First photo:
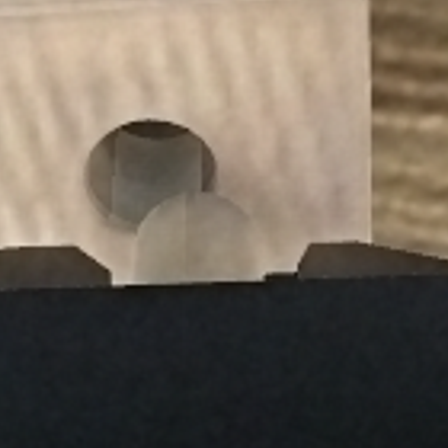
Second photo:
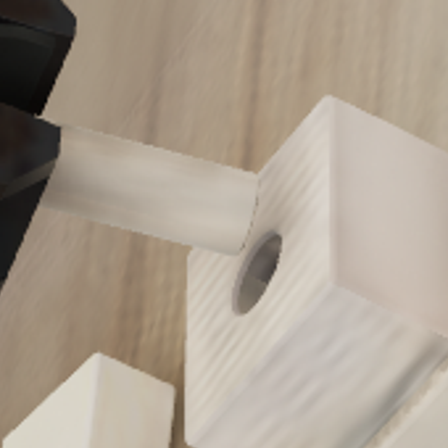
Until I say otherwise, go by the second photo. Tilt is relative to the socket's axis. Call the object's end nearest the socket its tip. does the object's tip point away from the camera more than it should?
no

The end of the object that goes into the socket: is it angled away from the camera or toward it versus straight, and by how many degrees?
Toward the camera, 10.5°

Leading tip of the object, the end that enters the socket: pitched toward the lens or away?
Toward the lens

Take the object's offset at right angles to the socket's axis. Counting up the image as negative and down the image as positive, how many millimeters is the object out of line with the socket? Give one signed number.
-5.1 mm

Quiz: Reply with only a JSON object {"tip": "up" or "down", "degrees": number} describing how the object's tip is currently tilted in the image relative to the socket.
{"tip": "up", "degrees": 10.4}
